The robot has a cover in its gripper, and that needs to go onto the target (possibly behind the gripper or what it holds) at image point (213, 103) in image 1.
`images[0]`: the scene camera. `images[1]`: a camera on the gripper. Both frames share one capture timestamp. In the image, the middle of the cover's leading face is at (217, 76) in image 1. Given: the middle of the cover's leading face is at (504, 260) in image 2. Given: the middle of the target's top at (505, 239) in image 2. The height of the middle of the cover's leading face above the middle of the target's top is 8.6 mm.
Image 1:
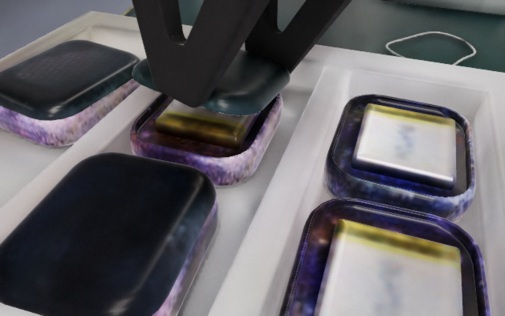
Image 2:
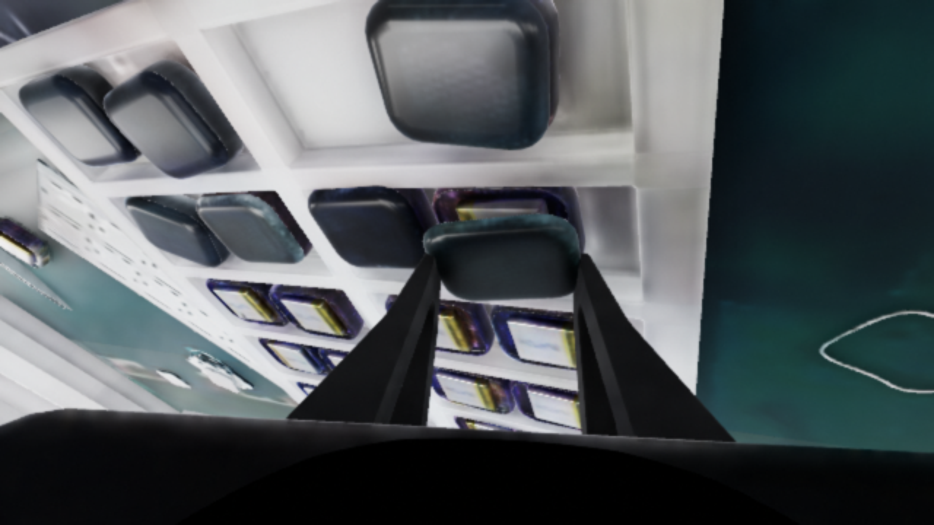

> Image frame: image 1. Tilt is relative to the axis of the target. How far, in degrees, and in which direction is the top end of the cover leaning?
11° to the right
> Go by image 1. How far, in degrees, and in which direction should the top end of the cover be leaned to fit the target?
11° to the left
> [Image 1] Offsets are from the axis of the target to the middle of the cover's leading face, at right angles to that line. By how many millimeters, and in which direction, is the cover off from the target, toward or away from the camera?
1.5 mm away from the camera
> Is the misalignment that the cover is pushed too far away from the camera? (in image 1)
Yes
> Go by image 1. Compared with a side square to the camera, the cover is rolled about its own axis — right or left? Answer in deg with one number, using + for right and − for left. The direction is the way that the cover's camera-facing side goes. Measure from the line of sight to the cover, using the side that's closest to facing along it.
-21
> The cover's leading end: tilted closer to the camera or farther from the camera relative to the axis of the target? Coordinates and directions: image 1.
Closer
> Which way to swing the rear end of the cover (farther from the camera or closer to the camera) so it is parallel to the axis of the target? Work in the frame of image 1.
Closer
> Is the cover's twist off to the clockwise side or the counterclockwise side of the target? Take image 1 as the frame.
clockwise
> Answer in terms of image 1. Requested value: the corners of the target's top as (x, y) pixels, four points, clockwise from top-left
(193, 75), (268, 88), (238, 138), (152, 119)
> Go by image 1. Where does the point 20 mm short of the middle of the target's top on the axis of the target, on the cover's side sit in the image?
(211, 42)
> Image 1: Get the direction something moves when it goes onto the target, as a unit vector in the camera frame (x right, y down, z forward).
[-0.02, 0.78, 0.62]
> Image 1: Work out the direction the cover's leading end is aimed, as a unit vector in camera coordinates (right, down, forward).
[-0.20, 0.84, 0.50]
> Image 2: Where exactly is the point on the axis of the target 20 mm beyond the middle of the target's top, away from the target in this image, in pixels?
(486, 285)
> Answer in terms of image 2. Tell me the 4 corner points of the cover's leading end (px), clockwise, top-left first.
(413, 224), (574, 209), (586, 292), (452, 298)
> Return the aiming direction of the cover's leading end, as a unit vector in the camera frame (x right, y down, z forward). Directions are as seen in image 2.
[0.13, -0.79, 0.60]
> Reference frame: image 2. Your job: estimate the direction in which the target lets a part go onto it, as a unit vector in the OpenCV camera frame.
[0.34, -0.71, 0.62]
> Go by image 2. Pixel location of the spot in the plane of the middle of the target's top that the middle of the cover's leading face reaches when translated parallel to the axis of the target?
(512, 241)
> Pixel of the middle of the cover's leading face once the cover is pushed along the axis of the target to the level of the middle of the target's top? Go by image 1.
(218, 100)
